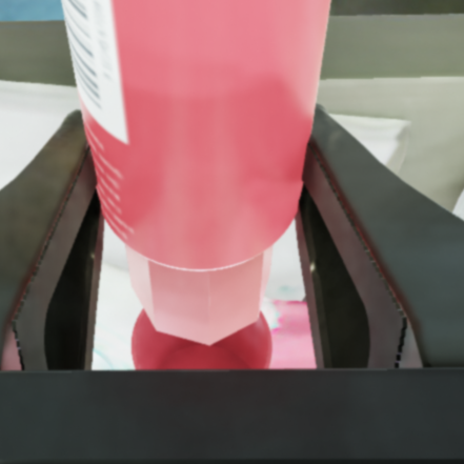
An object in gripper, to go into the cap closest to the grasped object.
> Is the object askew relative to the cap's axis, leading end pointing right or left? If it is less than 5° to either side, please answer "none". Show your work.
Leading end at [200, 279]
50 mm back along its center line: [197, 134]
If it were straight, that would be at [193, 132]
The difference has a component of 3.8 px right
At about 6.2 px/mm, that's 3.8 / 6.2 = 0.6 mm
Its back end leans asin(0.6 / 50) = 1° that way, so its leading end points left
So: none
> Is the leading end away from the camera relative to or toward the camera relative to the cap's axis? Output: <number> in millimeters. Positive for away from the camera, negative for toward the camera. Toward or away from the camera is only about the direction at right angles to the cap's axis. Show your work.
Leading end at [200, 279], cap at [201, 342]
Gap along the axis ≈ 37.7 mm
Pushed straight in, it lands at [204, 355]
Its miss has a component of 12.8 px toward the camera
Scale that way ≈ 3.98 px/mm
Offset = 12.8 / 3.98 = 3.2 mm
So: -3.2
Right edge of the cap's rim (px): [268, 340]
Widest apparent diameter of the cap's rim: 133 px
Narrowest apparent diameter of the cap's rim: 124 px
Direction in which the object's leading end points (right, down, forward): [0.06, 0.62, 0.78]
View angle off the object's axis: 27°
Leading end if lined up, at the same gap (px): [197, 265]
